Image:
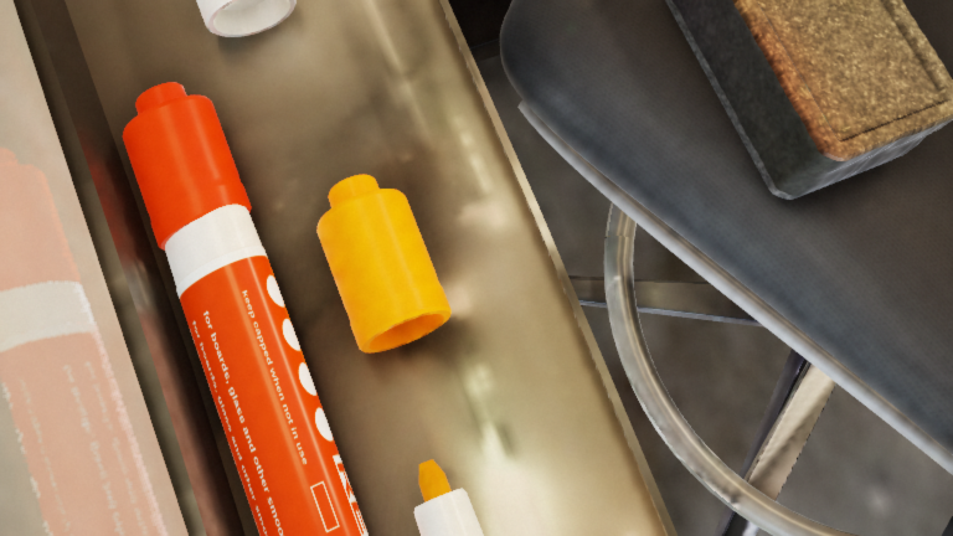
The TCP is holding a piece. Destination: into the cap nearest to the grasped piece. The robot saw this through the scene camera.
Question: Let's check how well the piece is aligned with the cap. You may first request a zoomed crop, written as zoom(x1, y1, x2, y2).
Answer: zoom(210, 176, 570, 536)
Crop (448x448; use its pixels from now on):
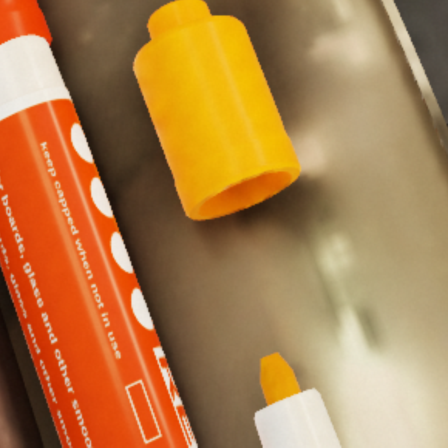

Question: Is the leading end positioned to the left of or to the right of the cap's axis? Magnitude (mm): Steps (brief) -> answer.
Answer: Leading end at (268, 355), cap at (245, 193)
Gap along the axis ≈ 23.1 mm
Pushed straight in, it lands at (207, 202)
Its miss has a component of 37.8 px to the left
Scale that way ≈ 7.02 px/mm
Offset = 37.8 / 7.02 = 5.4 mm
Answer: Left, 5.4 mm

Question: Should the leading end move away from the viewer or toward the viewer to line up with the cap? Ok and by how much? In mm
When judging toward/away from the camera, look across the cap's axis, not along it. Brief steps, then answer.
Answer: Leading end at (268, 355), cap at (245, 193)
Gap along the axis ≈ 23.1 mm
Pushed straight in, it lands at (207, 202)
Its miss has a component of 6.0 px toward the viewer
Scale that way ≈ 1.65 px/mm
Offset = 6.0 / 1.65 = 3.6 mm
Answer: Away, 3.6 mm
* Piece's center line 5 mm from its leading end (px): (282, 390)
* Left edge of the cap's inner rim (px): (199, 212)
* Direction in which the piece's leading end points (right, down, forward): [-0.38, -0.89, 0.27]
